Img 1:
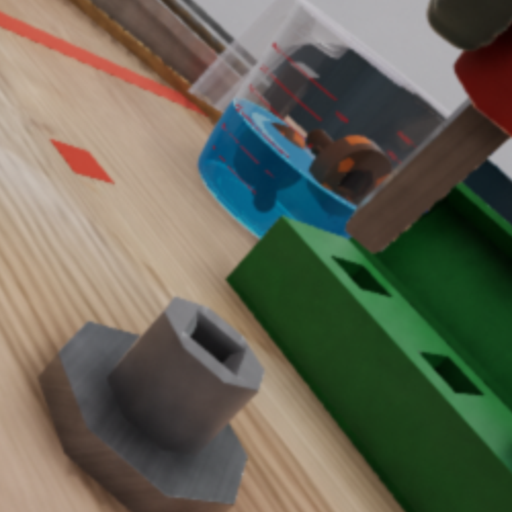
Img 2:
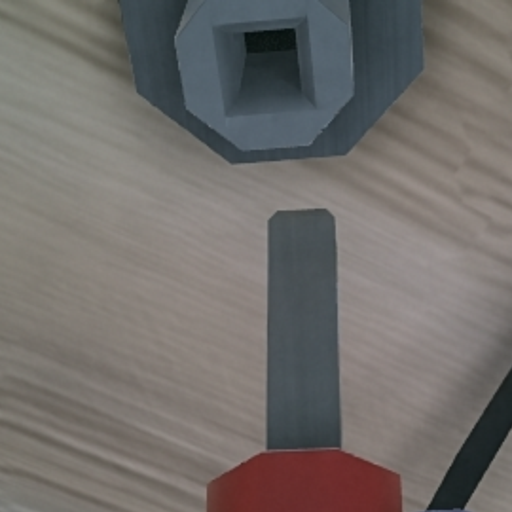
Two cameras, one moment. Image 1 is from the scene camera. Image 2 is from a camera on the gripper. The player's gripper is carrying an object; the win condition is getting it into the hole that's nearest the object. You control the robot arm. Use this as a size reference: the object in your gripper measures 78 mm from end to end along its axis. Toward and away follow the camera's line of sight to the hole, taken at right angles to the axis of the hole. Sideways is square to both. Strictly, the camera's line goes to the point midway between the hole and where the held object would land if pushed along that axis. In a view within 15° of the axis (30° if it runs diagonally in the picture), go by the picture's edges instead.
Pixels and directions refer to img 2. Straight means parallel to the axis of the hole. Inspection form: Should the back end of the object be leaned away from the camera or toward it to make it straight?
The back end should be leaned 23.0° toward the camera.
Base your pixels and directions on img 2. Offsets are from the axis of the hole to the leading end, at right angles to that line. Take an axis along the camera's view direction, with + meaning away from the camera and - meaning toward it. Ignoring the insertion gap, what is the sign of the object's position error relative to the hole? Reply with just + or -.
+
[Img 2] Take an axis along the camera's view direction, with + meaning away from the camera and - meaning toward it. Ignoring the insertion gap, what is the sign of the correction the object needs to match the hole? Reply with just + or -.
-
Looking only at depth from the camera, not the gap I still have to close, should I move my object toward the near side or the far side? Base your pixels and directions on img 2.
Toward the near side.
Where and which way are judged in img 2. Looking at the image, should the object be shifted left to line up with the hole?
Yes
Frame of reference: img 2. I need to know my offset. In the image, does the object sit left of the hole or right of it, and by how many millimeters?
Right of it, 6.8 mm
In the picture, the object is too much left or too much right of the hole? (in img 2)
Too much right
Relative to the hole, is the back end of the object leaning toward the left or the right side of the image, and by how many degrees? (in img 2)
Toward the right side, 4.4 degrees
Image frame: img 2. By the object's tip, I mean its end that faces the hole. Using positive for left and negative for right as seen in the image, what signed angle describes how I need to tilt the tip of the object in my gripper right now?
-4.4°
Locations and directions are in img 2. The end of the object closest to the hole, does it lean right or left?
It leans left.
